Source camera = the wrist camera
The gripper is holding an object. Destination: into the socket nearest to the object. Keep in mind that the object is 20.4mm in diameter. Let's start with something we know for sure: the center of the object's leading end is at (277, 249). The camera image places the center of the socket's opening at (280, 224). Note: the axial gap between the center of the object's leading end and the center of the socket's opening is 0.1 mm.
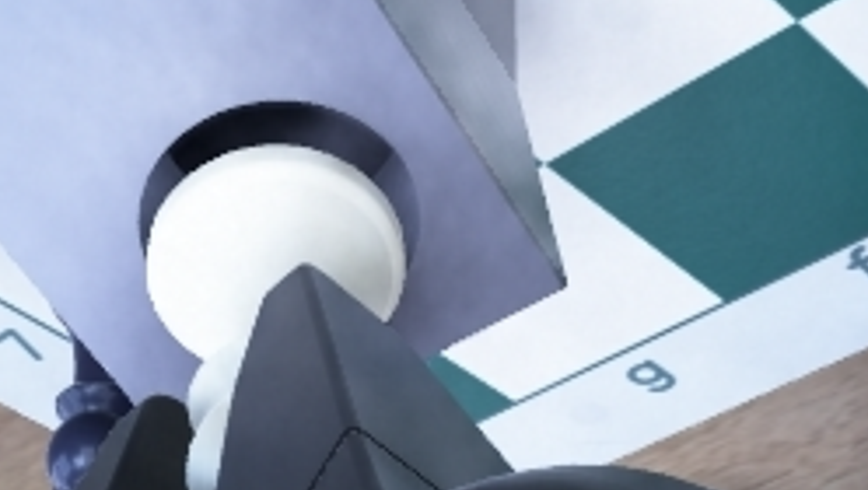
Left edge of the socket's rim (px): (138, 224)
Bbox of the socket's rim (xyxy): [139, 100, 420, 338]
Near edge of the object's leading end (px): (277, 139)
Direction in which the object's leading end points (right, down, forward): [-0.08, -0.44, 0.90]
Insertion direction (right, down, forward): [-0.08, -0.44, 0.89]
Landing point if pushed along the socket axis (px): (277, 248)

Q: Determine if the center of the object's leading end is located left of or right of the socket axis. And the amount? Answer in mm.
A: Left, 0.3 mm

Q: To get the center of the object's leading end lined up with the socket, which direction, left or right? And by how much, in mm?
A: Right, 0.3 mm

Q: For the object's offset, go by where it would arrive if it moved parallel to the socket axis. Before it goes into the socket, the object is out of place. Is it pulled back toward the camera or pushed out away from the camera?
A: Pushed out

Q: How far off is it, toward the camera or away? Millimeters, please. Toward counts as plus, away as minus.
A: -2.3 mm
